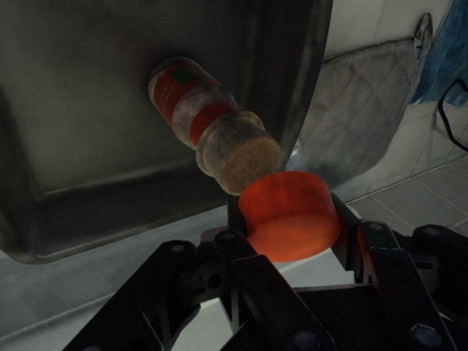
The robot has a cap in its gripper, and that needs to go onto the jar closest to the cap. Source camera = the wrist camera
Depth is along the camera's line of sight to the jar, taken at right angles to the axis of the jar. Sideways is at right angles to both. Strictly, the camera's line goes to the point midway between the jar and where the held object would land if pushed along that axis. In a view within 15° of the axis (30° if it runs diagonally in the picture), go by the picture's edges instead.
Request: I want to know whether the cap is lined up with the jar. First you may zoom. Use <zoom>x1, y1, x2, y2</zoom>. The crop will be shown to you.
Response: <zoom>200, 90, 390, 280</zoom>
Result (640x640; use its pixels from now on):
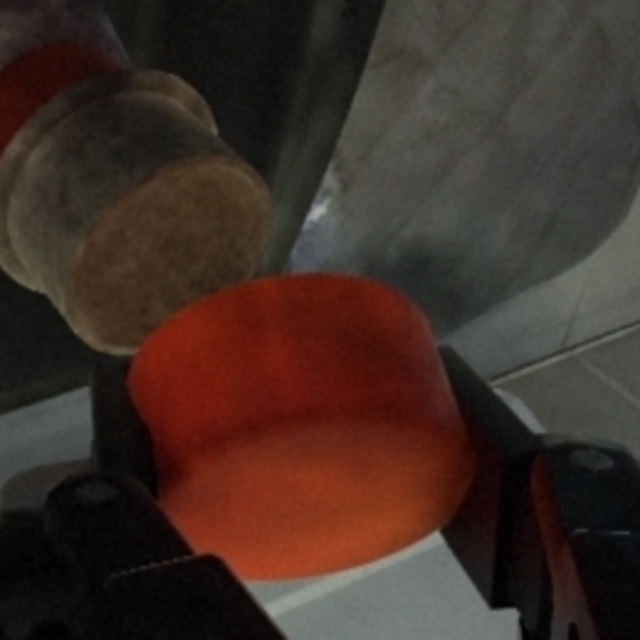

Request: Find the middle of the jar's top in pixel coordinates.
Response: (173, 261)

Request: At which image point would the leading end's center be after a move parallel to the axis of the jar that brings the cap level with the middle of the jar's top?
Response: (174, 261)

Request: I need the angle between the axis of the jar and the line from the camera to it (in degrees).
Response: 49.6 degrees

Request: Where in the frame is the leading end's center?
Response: (278, 370)

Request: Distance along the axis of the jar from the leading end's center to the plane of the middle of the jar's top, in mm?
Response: 28.1 mm

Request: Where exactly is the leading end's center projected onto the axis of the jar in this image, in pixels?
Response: (277, 369)

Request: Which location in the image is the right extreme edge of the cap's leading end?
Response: (421, 310)

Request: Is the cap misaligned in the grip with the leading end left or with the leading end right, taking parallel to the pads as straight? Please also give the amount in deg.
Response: left, 1.9 degrees

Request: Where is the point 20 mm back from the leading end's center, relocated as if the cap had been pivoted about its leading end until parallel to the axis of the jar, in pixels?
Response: (367, 464)

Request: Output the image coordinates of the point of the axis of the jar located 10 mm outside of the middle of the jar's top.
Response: (207, 297)

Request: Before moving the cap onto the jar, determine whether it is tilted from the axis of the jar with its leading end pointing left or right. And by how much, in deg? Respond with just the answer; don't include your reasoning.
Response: right, 25.0 degrees

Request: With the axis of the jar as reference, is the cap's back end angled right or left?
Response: left

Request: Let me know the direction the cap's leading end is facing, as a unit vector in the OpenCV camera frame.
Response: [-0.10, -0.77, 0.63]
